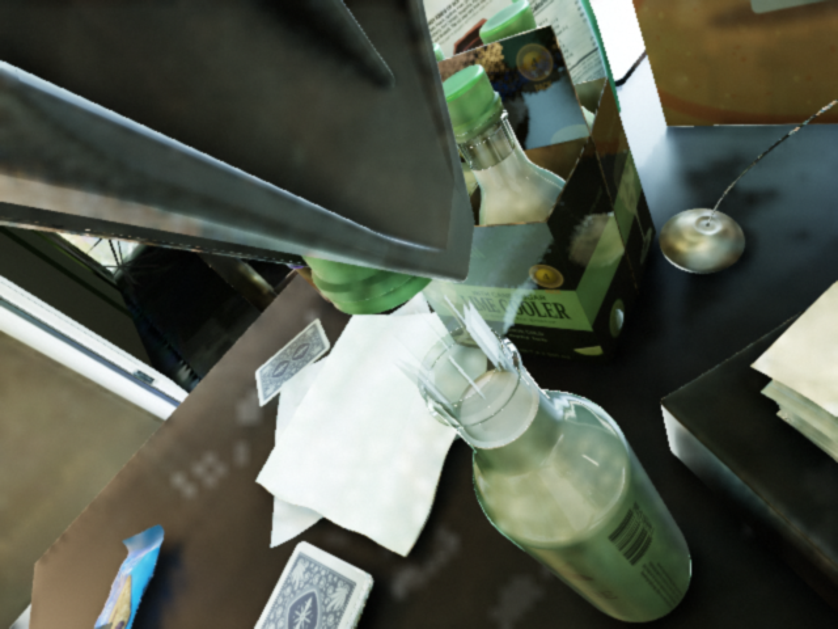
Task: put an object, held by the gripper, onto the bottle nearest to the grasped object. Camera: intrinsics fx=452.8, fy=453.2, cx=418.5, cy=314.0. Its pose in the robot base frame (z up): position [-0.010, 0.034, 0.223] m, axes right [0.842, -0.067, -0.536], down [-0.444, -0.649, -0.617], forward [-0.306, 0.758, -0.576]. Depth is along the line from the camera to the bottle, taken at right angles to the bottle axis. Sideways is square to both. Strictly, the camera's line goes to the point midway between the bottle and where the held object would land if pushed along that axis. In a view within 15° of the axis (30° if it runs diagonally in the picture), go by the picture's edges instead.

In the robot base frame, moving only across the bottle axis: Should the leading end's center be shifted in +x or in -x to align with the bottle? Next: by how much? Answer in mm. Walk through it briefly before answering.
Move right ≈ -1.9 mm, along [0.93, 0.37, 0.00]
Move away from the camera ≈ -1.3 mm, along [-0.37, 0.93, 0.00]
x: -1.9 × 0.93 + -1.3 × -0.37 = -1.3 mm
Answer: -x, 1.3 mm
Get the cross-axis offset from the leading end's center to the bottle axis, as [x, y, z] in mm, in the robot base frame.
[-1.3, -1.9, 0.0]
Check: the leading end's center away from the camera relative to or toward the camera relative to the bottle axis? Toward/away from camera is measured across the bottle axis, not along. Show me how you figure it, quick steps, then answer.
Leading end at [388, 268], bottle at [430, 331]
Gap along the axis ≈ 17.8 mm
Pushed straight on, it lands at [434, 322]
Its miss has a component of 3.7 px away from the camera
Scale that way ≈ 2.78 px/mm
Offset = 3.7 / 2.78 = 1.3 mm
Answer: Away
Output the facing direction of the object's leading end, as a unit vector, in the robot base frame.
[-0.16, 0.02, -0.99]
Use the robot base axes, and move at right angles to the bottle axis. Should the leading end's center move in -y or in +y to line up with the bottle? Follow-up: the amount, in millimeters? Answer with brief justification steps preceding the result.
Move right ≈ -1.9 mm, along [0.93, 0.37, 0.00]
Move away from the camera ≈ -1.3 mm, along [-0.37, 0.93, 0.00]
y: -1.9 × 0.37 + -1.3 × 0.93 = -1.9 mm
Answer: -y, 1.9 mm
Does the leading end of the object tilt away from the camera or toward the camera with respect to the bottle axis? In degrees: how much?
Away, 4 deg
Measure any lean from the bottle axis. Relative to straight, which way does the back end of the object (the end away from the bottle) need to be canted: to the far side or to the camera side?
Far side
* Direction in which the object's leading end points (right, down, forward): [0.40, 0.67, 0.63]
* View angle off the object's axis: 58 deg
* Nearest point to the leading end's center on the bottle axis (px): [382, 277]
